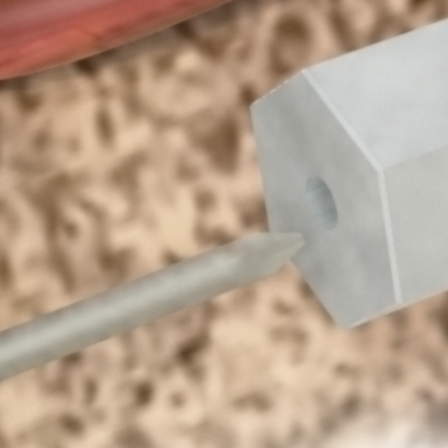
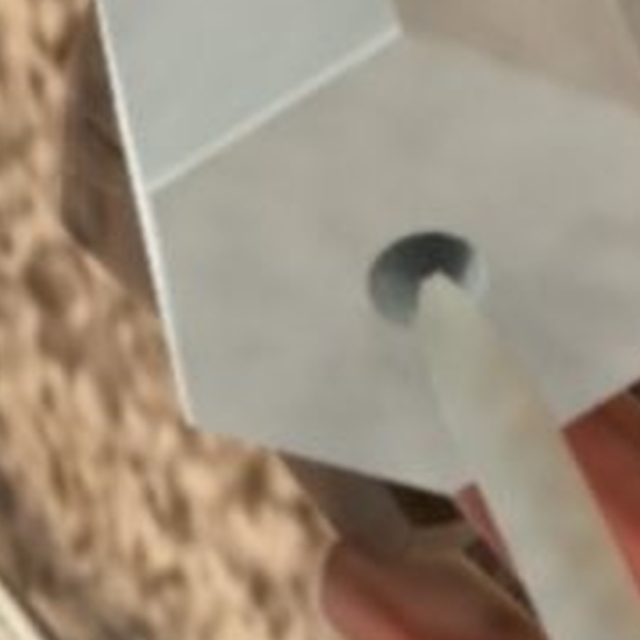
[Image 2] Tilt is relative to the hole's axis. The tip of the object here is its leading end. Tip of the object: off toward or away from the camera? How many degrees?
Toward, 4°

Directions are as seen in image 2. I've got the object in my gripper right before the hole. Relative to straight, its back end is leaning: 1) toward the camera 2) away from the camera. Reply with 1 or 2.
2

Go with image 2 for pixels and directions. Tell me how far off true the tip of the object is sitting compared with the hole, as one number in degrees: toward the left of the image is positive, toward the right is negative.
6°

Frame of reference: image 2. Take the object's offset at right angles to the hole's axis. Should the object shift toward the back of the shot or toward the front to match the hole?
Toward the back

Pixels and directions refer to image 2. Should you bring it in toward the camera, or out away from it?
Out away from it
